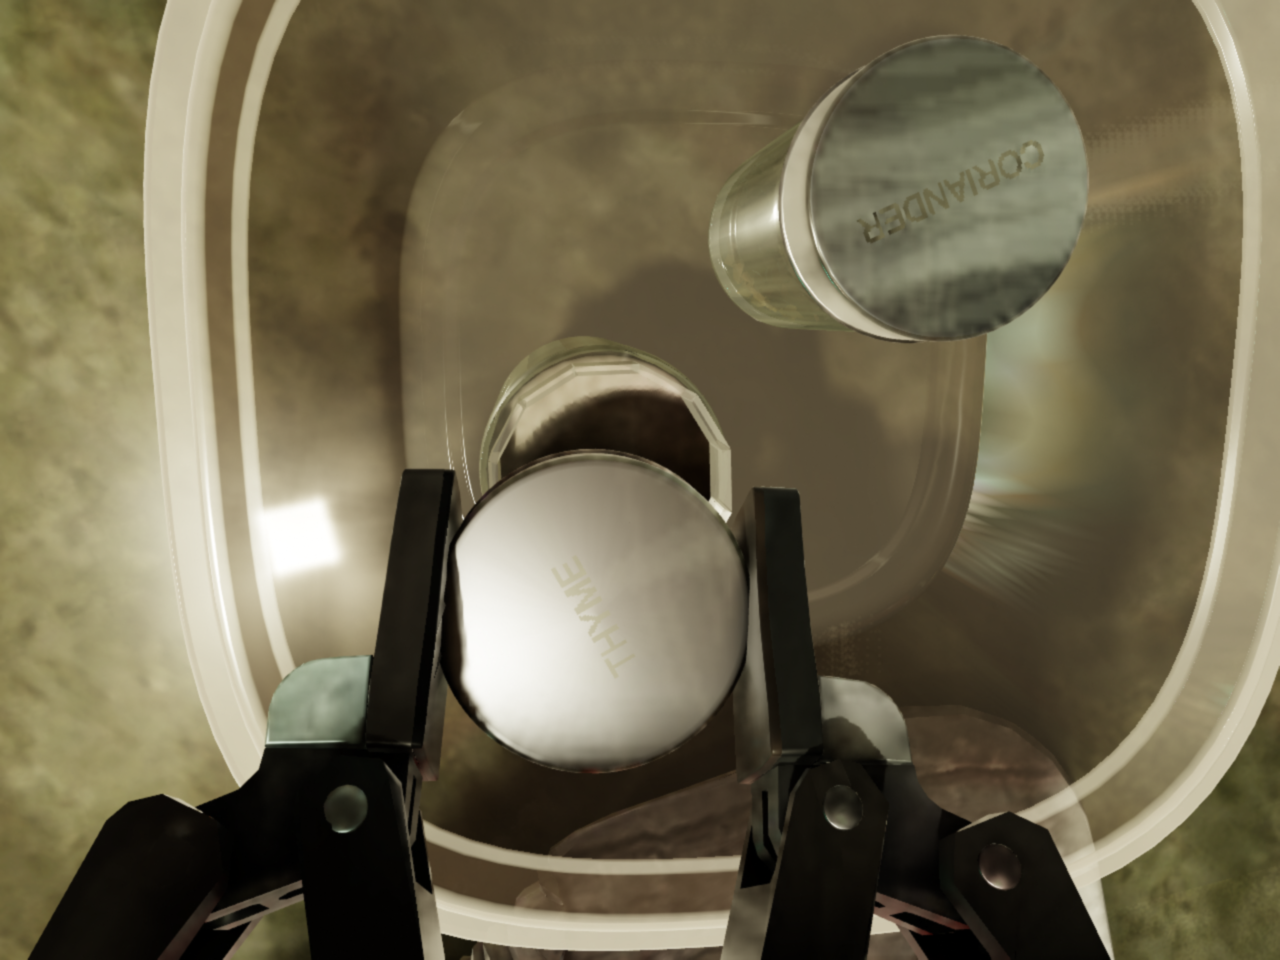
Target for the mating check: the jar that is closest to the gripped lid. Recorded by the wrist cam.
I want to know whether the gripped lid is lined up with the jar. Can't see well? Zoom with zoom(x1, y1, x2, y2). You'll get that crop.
zoom(230, 200, 900, 870)
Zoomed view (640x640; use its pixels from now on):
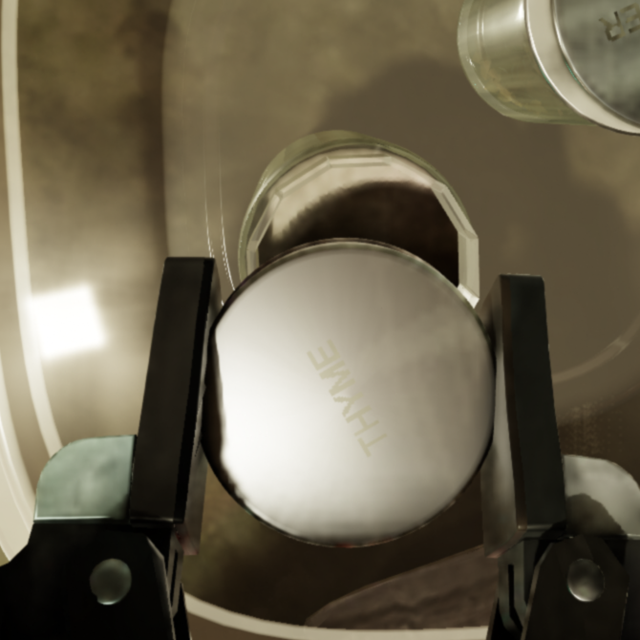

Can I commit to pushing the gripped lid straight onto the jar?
No. Swing the gripped lid's rear end 7° down in the image, pivoting on its leading end. Shift the gripped lid 3.3 mm right and 16.0 mm up in the image. Then slide it straight on.

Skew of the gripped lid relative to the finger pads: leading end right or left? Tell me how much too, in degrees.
Right, 1°
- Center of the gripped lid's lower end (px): (346, 380)
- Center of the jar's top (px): (364, 274)
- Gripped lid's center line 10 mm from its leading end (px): (348, 392)
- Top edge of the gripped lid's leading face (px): (344, 237)
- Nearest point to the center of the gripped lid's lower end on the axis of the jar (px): (367, 279)
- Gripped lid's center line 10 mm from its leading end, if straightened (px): (350, 400)
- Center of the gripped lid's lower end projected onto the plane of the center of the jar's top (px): (344, 372)
